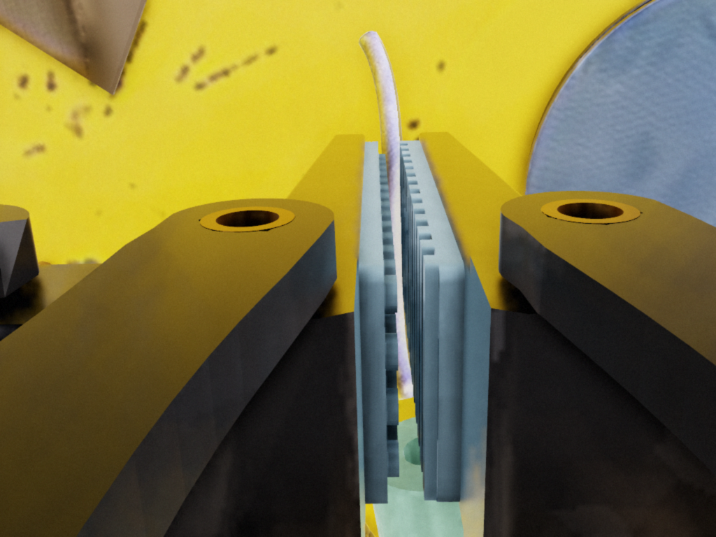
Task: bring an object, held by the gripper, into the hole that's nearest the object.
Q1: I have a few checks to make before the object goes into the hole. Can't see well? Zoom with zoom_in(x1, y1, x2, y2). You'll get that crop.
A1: zoom_in(200, 147, 590, 537)
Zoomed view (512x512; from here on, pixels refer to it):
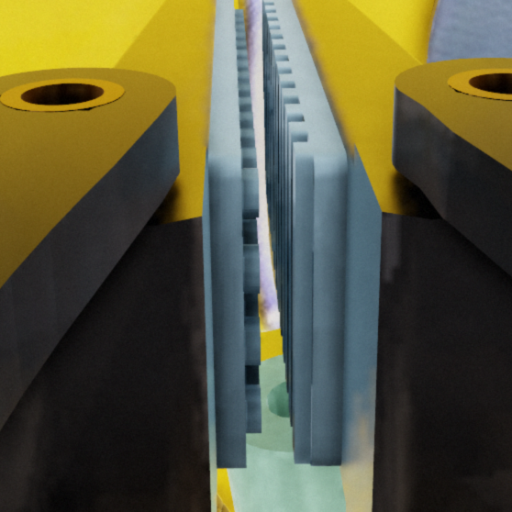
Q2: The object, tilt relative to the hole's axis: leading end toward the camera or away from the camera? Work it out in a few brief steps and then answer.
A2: If it were straight, the object would be seen about 61° from end-on
It's seen about 86° from end-on
Its back end leans 86 - 61 = 25° away from the camera, so its leading end points toward the camera
Answer: Toward
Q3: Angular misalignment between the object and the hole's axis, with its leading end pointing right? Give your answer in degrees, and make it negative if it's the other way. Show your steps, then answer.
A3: Leading end at (271, 331)
30 mm back along its center line: (253, 75)
If it were straight, that would be at (230, 81)
The difference has a component of 23.5 px right
At about 8.98 px/mm, that's 23.5 / 8.98 = 2.6 mm
Its back end leans asin(2.6 / 30) = 5° that way, so its leading end points left
Answer: -5
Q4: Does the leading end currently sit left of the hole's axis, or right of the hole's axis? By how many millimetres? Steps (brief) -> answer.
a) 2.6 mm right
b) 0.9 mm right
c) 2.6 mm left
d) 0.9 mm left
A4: Leading end at (271, 331), hole at (304, 396)
Gap along the axis ≈ 9.3 mm
Pushed straight in, it lands at (283, 400)
Its miss has a component of 21.7 px left
Scale that way ≈ 8.5 px/mm
Offset = 21.7 / 8.5 = 2.6 mm
Answer: c
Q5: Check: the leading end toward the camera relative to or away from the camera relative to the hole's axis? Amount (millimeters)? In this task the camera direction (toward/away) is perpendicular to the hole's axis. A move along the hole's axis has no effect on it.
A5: 0.0 mm
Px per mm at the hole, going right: 8.5
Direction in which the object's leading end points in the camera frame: [0.06, 0.99, -0.11]
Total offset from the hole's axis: 2.5 mm
